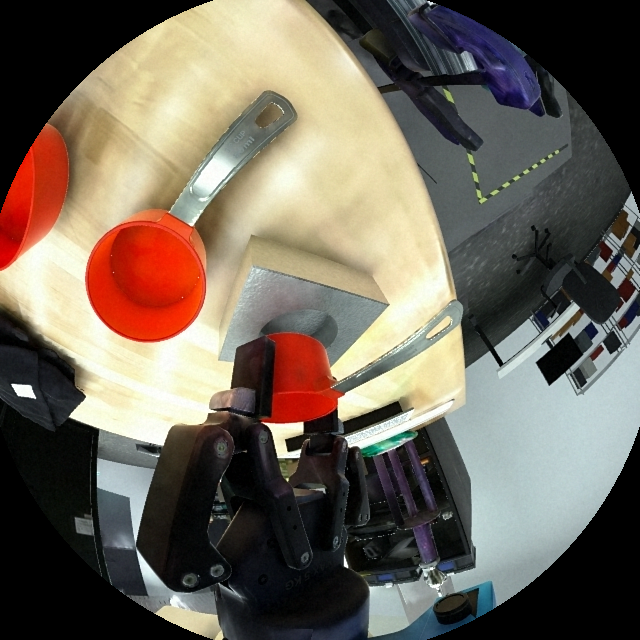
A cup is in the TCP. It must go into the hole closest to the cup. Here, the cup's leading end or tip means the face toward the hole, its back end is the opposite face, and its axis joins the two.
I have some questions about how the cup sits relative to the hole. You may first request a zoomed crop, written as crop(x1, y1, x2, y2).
crop(220, 280, 410, 470)
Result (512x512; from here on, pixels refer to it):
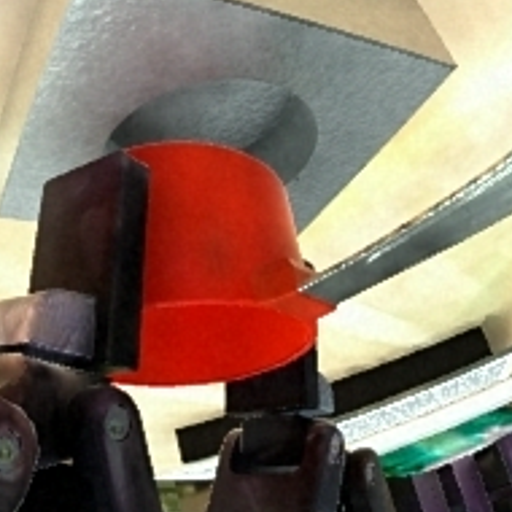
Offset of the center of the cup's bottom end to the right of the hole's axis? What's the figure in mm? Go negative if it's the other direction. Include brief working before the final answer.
Leading end at [173, 204], hole at [211, 157]
Gap along the axis ≈ 12.3 mm
Pushed straight in, it lands at [165, 161]
Its miss has a component of 45.9 px left
Scale that way ≈ 4.2 px/mm
Offset = 45.9 / 4.2 = 10.9 mm
Final answer: -10.9
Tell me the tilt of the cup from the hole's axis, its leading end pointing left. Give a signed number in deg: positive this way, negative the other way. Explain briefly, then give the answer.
Leading end at [173, 204]
30 mm back along its center line: [183, 329]
If it were straight, that would be at [197, 327]
The difference has a component of 14.4 px left
At about 4.97 px/mm, that's 14.4 / 4.97 = 2.9 mm
Its back end leans asin(2.9 / 30) = 6° that way, so its leading end points right
Final answer: -6
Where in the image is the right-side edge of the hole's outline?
[318, 135]
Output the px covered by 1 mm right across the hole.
4.2
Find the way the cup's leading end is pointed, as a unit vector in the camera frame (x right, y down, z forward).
[-0.15, -0.76, 0.64]
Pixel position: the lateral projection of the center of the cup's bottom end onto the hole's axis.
[221, 199]
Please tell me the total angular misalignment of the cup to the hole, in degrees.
6°
